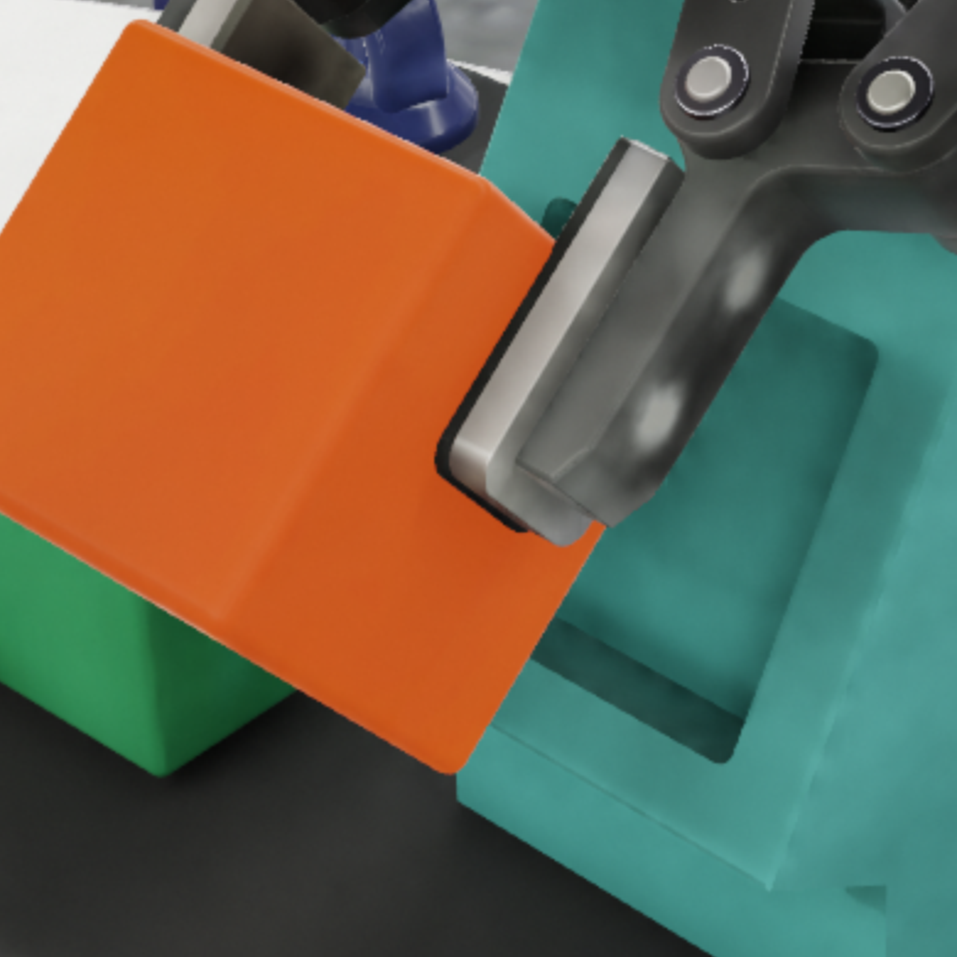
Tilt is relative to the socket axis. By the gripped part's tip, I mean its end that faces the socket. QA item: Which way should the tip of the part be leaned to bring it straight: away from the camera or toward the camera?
The tip should be leaned 9° toward the camera.
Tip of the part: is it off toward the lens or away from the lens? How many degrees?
Away from the lens, 9°
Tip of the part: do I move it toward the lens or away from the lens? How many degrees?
Toward the lens, 9°
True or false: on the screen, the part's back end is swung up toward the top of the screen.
True
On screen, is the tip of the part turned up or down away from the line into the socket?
down
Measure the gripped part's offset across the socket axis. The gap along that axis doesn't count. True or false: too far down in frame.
True
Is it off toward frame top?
No
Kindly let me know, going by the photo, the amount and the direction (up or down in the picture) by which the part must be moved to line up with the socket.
Up, 3 mm
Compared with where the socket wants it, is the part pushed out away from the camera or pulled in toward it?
Pushed out
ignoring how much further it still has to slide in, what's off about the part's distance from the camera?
it's too far
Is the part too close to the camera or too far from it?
Too far
